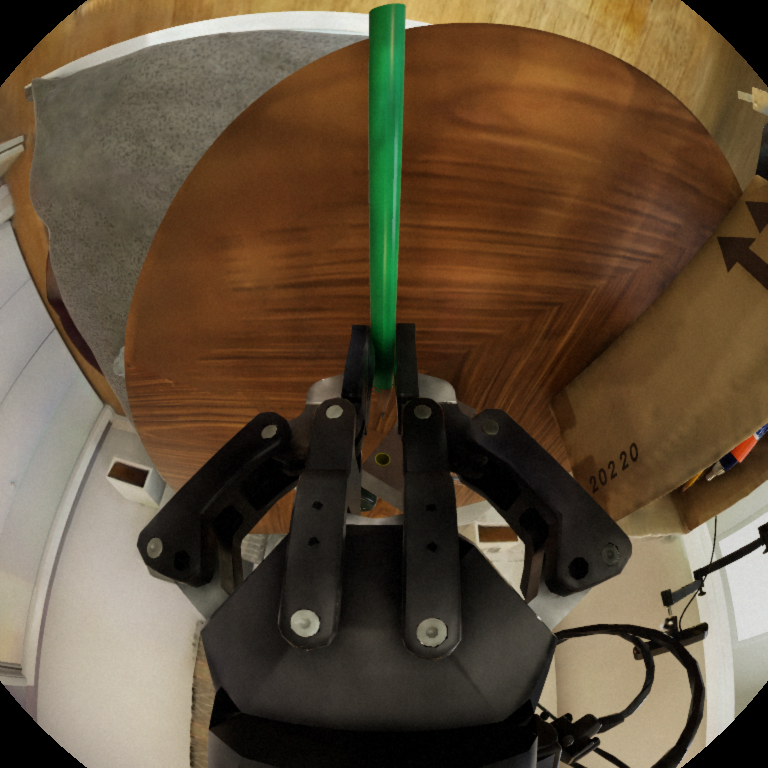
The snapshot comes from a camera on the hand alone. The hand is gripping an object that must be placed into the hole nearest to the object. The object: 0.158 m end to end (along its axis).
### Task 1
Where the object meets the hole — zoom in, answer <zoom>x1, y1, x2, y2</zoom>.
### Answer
<zoom>330, 360, 440, 470</zoom>
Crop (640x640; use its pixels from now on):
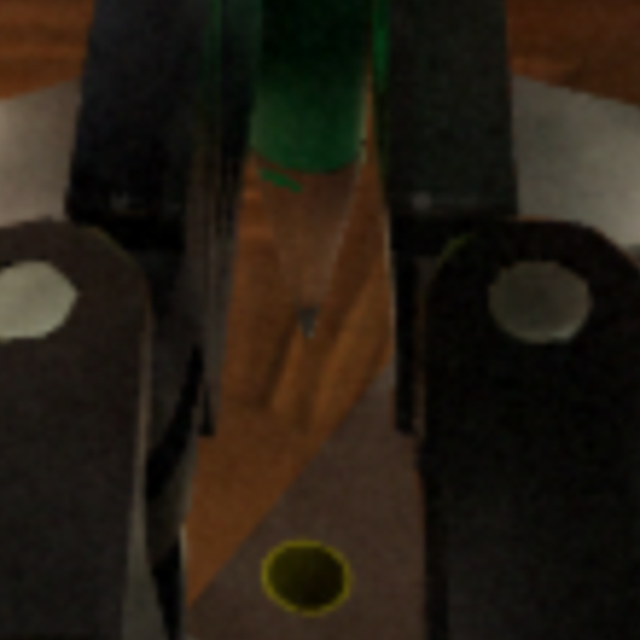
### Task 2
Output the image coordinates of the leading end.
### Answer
(306, 337)
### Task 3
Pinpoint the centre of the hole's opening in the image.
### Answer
(306, 577)
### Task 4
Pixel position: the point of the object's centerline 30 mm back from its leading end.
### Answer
(309, 79)
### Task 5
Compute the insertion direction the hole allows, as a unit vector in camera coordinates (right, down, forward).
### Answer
[0.00, 0.69, 0.73]
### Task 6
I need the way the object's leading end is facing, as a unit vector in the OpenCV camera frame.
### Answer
[-0.01, 0.68, 0.73]
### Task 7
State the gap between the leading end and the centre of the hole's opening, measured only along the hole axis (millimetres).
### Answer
32.6 mm
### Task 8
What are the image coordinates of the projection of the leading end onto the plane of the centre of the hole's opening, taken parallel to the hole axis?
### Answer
(306, 544)
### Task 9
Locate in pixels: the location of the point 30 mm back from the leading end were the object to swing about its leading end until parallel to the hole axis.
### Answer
(306, 77)
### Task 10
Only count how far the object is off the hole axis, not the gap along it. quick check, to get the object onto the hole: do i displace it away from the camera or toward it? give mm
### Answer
toward the camera, 3.6 mm
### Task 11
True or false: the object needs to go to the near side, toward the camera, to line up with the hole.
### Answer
True
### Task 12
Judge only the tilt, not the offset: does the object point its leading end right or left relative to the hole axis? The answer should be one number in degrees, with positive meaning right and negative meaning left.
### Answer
-0.5
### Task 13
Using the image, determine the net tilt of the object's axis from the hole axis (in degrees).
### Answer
0.6°
